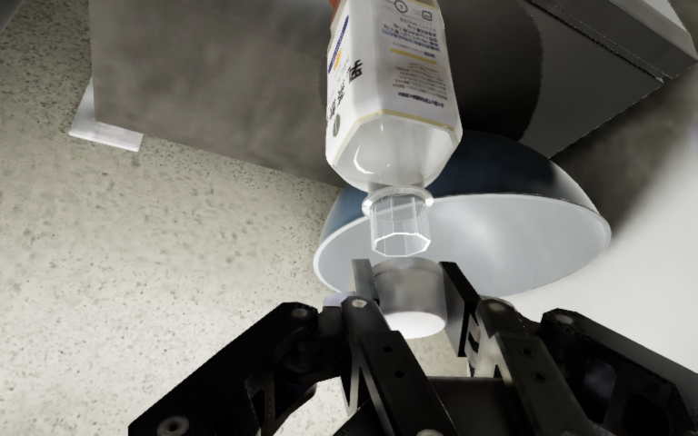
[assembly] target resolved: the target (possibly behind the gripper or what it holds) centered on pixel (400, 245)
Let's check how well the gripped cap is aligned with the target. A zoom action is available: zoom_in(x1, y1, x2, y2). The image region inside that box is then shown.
zoom_in(340, 170, 490, 320)
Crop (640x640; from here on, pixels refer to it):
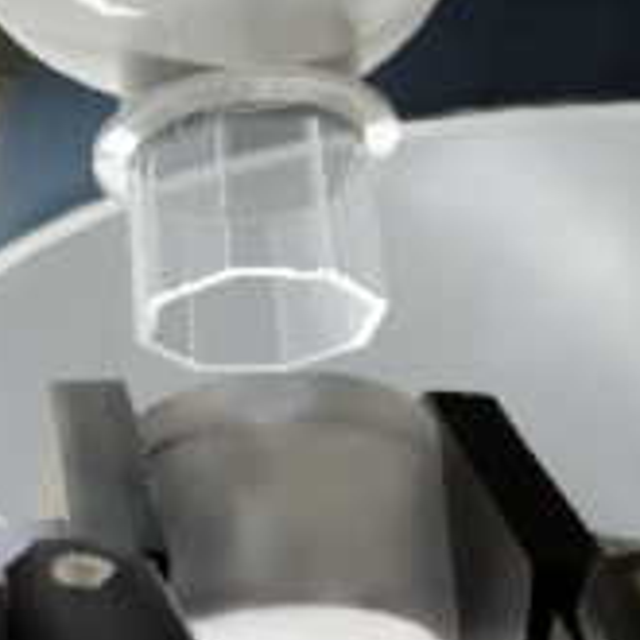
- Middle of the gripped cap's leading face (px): [273, 451]
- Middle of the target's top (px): [258, 323]
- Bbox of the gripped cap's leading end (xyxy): [111, 368, 439, 523]
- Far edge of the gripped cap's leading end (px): [279, 524]
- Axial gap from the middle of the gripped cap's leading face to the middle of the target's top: 15.5 mm
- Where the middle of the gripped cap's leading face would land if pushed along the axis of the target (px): [261, 306]
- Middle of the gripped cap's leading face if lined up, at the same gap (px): [270, 466]
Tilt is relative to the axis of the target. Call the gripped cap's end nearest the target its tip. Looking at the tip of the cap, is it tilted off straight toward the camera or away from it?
Away
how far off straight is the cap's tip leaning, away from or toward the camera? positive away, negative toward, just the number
+8°
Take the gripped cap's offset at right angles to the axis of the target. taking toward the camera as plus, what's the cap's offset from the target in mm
+4.1 mm
